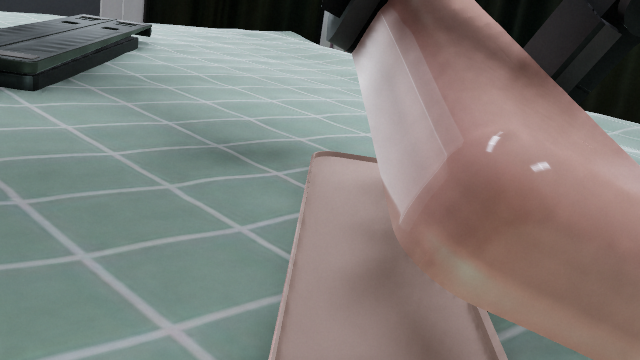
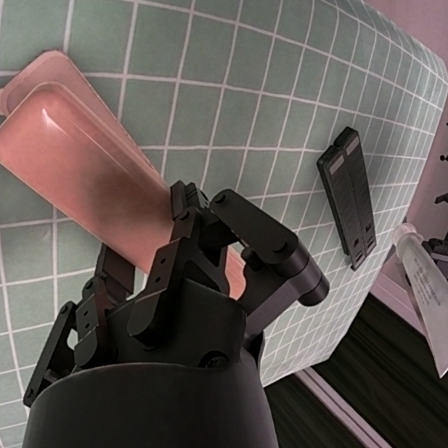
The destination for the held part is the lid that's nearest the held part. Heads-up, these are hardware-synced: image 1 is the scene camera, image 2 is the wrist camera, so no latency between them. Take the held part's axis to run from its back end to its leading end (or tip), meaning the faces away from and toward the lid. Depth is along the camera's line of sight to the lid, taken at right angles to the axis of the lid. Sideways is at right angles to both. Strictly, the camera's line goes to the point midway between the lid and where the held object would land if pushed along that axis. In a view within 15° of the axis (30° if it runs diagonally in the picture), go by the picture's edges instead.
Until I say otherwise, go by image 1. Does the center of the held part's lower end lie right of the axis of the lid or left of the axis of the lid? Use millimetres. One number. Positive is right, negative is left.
1.7

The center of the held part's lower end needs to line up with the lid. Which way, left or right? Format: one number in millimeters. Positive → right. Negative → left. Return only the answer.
-1.7

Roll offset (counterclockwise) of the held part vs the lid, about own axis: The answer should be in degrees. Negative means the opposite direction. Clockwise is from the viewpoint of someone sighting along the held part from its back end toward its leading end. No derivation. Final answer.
7.9

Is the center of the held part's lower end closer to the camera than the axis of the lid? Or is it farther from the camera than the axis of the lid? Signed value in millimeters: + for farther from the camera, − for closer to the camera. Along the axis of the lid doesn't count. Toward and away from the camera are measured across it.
2.9

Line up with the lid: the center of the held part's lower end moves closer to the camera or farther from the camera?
Closer

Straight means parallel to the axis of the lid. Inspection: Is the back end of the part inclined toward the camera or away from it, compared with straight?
The back end is inclined 6.6° toward the camera.

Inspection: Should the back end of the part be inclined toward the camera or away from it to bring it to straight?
The back end should be inclined 6.6° away from the camera.

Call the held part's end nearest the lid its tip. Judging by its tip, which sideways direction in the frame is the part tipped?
Left

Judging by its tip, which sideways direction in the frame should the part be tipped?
Right
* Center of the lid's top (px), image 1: (383, 244)
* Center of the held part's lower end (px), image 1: (420, 83)
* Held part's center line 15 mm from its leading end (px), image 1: (453, 34)
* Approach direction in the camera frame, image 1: [-0.15, 0.95, 0.28]
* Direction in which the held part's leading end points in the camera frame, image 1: [-0.50, 0.77, 0.40]
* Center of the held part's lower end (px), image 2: (150, 218)
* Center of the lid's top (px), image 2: (119, 181)
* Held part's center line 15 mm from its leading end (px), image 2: (153, 234)
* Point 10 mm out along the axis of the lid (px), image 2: (125, 188)
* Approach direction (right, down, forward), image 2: [-0.50, -0.50, 0.71]
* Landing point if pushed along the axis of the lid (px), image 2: (119, 186)
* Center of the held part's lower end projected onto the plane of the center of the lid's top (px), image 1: (390, 241)

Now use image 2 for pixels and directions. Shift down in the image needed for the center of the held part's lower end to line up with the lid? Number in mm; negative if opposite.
-2.2

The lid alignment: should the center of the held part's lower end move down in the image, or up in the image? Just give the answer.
Up

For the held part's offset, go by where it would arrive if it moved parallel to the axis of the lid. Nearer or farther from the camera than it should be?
farther

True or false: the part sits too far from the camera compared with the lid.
True
